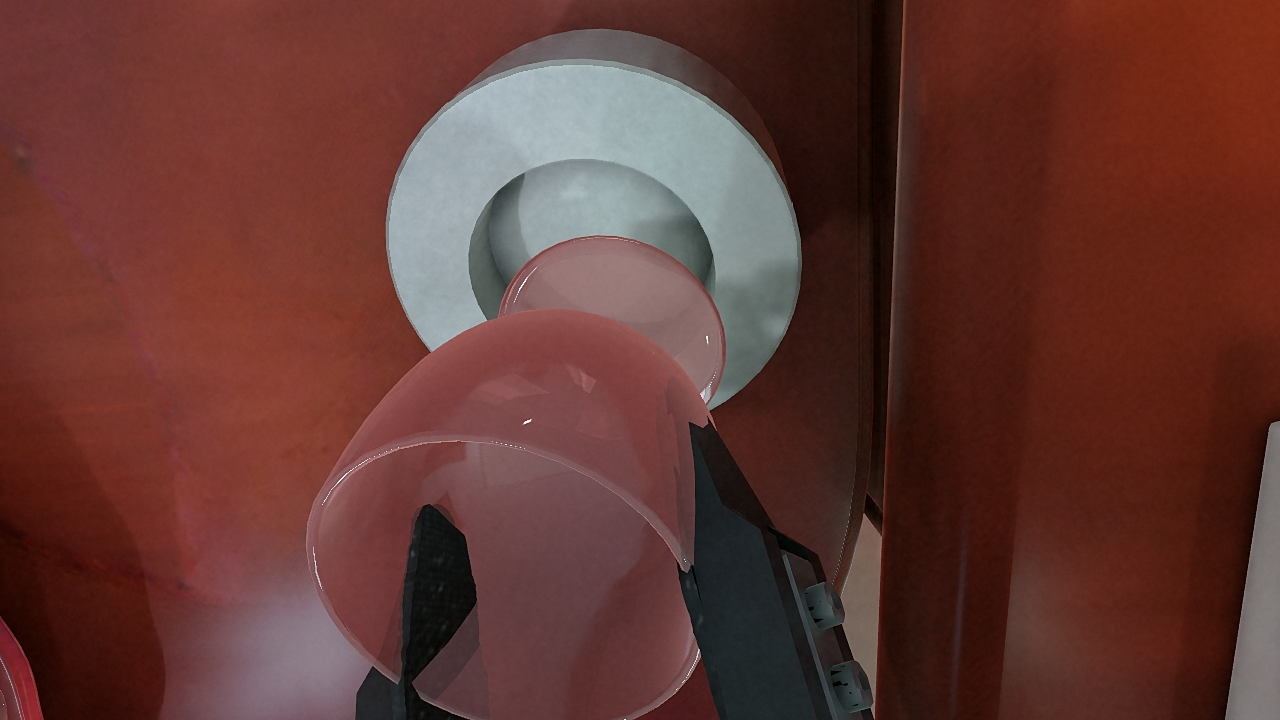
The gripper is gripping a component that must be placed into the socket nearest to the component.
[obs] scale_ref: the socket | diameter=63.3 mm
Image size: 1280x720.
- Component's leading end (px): (611, 343)
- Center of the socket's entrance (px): (591, 280)
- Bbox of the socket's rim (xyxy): [469, 158, 715, 379]
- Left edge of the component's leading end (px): (502, 312)
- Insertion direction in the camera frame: [0.07, -0.58, 0.81]
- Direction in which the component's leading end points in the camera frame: [0.15, -0.46, 0.87]
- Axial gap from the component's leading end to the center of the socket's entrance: 6 mm
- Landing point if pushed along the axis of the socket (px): (613, 331)
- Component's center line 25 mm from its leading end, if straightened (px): (599, 403)

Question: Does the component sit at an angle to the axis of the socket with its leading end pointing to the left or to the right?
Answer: Right

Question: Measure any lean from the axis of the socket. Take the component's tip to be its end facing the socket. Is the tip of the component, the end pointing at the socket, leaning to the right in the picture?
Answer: Yes

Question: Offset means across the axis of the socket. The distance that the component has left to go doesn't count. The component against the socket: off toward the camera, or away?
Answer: away

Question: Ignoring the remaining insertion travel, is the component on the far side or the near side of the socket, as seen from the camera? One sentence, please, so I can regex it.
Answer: It is on the far side.

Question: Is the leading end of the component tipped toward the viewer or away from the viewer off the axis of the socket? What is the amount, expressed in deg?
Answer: 6° away
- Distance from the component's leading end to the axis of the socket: 16 mm
